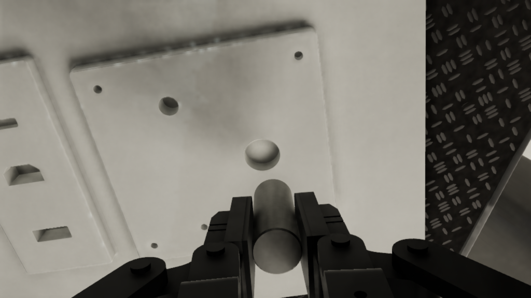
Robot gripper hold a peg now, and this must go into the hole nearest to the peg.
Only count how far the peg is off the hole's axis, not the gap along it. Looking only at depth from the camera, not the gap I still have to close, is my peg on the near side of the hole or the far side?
It's on the far side.
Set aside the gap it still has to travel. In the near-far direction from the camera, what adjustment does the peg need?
Move it nearer the camera.
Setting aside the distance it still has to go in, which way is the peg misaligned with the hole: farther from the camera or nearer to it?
Farther
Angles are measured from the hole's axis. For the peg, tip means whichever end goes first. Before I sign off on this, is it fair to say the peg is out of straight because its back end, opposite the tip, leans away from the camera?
No
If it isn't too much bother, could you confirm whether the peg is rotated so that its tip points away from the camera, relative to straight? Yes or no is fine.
Yes
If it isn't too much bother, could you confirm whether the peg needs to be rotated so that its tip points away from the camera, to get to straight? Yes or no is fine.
No
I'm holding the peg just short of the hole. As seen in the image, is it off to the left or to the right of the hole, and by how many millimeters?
To the right, 4 mm
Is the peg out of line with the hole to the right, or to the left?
right
